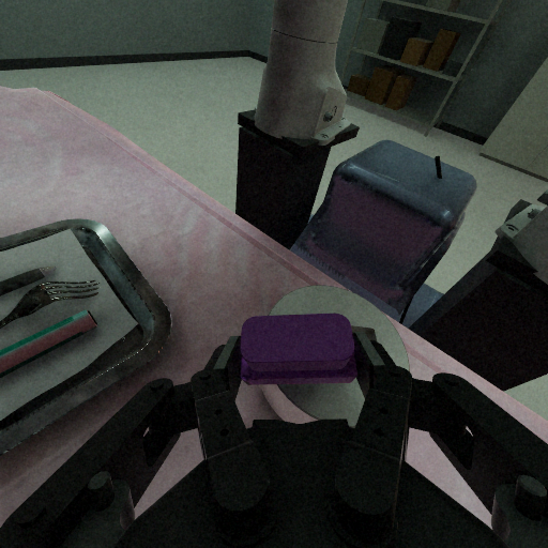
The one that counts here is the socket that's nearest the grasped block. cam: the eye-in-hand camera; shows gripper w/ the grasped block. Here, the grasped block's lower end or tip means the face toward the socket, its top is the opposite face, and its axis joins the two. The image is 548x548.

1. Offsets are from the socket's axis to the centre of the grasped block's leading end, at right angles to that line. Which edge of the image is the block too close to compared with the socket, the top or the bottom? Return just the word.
bottom
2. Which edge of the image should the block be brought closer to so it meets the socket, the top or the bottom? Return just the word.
top
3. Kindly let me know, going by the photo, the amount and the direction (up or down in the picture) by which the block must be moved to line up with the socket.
Up, 20 mm
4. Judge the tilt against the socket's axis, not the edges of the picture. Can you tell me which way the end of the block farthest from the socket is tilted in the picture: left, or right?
Left
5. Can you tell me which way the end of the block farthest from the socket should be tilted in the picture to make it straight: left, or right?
Right
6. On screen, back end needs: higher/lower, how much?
Higher, 9°
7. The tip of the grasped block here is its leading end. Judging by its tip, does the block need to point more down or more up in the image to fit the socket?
down
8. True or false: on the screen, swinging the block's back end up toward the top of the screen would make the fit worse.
False
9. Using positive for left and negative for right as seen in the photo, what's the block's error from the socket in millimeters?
+34 mm
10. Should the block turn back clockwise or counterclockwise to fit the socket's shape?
clockwise
